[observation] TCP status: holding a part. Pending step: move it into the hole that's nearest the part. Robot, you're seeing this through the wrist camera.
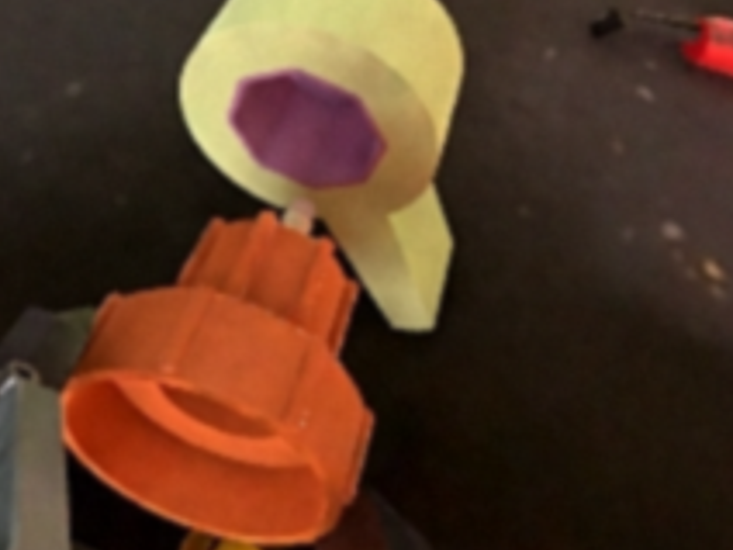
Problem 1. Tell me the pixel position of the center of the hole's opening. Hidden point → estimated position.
(304, 132)

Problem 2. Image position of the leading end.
(304, 206)

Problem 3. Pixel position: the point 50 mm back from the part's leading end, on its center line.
(233, 370)

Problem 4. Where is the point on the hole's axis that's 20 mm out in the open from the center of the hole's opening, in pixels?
(280, 185)

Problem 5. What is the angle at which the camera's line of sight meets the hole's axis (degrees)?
49 deg

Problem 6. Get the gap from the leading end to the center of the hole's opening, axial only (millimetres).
18.5 mm

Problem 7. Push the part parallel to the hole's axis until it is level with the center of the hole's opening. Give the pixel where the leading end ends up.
(325, 156)

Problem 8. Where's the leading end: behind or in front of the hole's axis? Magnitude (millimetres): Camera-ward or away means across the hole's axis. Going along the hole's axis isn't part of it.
behind, 5.9 mm

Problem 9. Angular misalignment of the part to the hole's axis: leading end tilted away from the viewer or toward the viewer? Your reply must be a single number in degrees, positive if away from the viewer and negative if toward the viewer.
4

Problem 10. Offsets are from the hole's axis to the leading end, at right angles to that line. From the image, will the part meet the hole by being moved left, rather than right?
Yes

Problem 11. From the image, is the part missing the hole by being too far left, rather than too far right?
No
